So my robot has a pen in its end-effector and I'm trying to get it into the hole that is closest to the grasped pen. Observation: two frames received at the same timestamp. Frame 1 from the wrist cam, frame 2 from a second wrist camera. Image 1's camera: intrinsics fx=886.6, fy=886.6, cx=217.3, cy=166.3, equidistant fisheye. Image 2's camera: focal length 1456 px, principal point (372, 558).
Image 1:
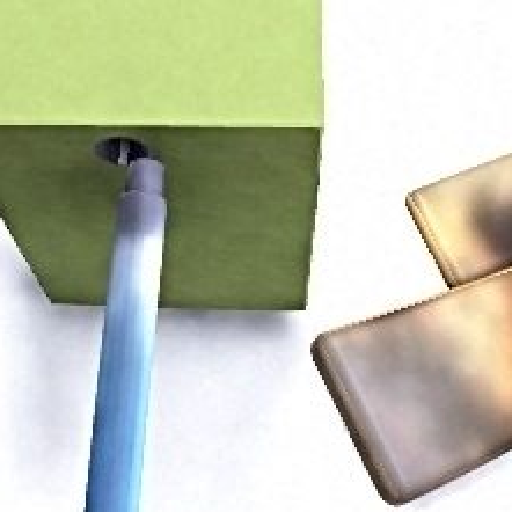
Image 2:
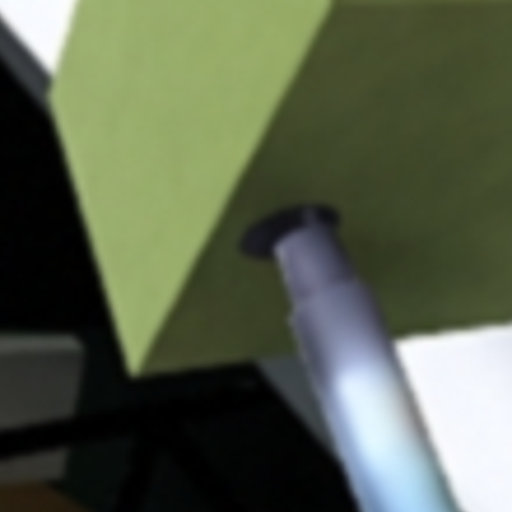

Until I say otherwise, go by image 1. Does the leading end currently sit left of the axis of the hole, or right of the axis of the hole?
right
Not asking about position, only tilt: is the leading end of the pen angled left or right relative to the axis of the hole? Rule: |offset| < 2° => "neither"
neither
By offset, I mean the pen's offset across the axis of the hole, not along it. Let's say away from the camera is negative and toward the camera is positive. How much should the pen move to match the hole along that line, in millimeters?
-1.8 mm
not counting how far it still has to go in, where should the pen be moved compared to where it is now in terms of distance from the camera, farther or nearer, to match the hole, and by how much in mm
farther, 1.8 mm
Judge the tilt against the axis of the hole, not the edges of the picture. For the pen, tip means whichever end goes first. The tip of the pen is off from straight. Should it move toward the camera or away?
away
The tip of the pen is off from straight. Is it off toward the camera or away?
toward
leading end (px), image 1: (146, 165)
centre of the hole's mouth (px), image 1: (123, 152)
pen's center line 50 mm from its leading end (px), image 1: (115, 465)
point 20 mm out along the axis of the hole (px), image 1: (111, 258)
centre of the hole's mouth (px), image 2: (290, 232)
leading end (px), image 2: (306, 239)
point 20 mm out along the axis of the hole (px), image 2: (353, 426)
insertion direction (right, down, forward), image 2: [-0.30, -0.93, 0.21]
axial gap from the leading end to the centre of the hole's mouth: 3.2 mm
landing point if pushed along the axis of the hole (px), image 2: (295, 208)
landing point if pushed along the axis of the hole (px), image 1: (148, 149)
